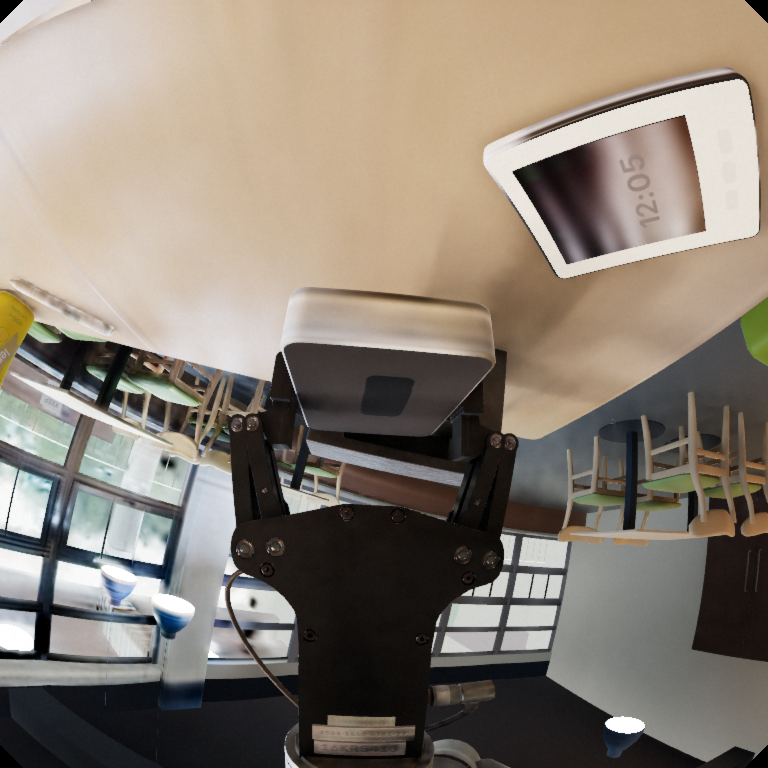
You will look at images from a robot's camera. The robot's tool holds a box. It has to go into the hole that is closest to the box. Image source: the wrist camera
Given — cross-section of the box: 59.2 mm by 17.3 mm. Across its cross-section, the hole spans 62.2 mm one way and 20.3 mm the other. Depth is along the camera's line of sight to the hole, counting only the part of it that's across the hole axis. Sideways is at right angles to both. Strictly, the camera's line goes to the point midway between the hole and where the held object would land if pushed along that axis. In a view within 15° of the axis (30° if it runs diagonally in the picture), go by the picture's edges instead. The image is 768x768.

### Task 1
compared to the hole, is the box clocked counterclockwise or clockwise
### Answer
counterclockwise

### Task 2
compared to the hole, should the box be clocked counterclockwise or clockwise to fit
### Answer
clockwise

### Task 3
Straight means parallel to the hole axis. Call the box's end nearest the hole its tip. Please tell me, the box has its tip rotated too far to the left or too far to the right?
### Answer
Too far to the right.

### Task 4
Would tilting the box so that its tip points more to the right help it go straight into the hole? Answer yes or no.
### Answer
no

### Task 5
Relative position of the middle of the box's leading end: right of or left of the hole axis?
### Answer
left

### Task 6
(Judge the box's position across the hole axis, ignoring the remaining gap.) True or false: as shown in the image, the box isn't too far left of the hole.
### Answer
False

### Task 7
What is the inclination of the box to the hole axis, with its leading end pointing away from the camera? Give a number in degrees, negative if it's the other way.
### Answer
0

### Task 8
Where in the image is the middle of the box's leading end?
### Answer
(370, 416)

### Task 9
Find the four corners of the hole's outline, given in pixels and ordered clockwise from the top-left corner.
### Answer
(350, 397), (469, 425), (463, 463), (341, 436)

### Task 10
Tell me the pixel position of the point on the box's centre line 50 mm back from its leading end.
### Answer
(380, 376)

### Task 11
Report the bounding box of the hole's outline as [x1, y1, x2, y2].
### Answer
[341, 397, 469, 463]

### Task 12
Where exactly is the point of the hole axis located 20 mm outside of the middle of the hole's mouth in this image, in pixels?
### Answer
(416, 420)

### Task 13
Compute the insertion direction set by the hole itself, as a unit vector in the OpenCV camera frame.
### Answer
[-0.13, 0.36, 0.93]

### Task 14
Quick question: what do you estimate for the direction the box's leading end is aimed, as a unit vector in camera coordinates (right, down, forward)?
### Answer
[-0.11, 0.37, 0.92]

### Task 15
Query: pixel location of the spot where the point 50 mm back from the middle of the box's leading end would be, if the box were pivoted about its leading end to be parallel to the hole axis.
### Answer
(383, 378)
